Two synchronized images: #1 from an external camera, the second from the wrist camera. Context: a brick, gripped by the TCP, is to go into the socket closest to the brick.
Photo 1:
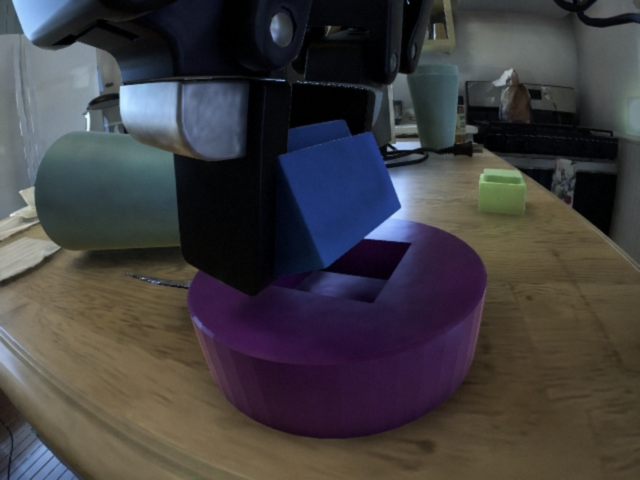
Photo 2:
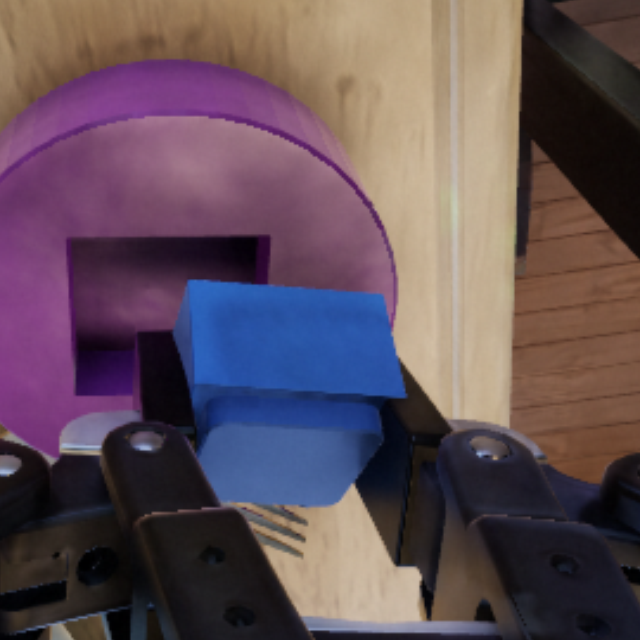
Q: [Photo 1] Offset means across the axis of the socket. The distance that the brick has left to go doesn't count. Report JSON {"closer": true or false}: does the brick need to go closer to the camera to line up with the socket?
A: {"closer": false}
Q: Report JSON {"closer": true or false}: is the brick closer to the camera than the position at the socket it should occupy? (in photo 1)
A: {"closer": true}
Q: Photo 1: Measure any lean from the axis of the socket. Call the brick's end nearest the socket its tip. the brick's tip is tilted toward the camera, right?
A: yes
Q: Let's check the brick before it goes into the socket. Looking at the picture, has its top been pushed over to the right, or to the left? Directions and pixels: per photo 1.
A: Left
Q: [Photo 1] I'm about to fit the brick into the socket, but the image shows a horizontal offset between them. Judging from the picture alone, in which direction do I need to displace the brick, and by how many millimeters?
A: Right, 4.9 mm.
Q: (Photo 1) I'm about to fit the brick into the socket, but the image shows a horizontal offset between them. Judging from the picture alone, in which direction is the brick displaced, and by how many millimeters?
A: Left, 4.9 mm.
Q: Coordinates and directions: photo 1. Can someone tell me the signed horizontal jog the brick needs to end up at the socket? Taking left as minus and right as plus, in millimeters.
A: +4.9 mm
